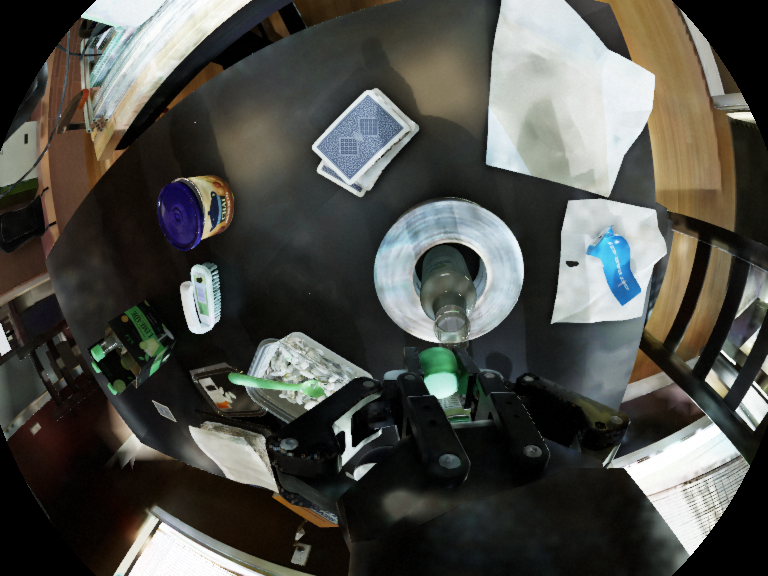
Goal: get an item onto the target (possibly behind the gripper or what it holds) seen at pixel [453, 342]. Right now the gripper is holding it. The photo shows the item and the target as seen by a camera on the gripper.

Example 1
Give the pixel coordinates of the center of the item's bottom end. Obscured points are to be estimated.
(434, 362)

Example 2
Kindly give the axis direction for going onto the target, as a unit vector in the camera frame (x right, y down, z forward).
[0.16, -0.38, 0.91]

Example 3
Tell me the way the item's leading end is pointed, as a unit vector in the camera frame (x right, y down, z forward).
[0.01, -0.48, 0.88]

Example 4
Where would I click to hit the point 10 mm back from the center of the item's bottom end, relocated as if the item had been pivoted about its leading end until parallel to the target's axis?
(434, 373)

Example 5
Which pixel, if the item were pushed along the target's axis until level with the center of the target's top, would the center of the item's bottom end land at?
(434, 348)

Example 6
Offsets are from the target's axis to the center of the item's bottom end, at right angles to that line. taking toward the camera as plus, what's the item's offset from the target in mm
-3.5 mm

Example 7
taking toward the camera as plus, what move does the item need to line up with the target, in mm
+3.5 mm

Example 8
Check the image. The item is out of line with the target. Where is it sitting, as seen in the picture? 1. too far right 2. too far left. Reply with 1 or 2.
2

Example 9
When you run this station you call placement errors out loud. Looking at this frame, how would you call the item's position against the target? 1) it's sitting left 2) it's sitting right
1

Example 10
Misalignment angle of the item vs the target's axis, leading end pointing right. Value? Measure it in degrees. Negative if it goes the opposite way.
-7.5

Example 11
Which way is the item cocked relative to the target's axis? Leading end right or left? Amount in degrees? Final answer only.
7.5 deg left

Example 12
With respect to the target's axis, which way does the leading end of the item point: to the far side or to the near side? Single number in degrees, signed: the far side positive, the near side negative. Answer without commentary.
-7.5

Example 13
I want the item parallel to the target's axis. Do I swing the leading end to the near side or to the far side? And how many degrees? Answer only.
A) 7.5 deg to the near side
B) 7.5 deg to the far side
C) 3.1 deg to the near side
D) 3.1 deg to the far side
B
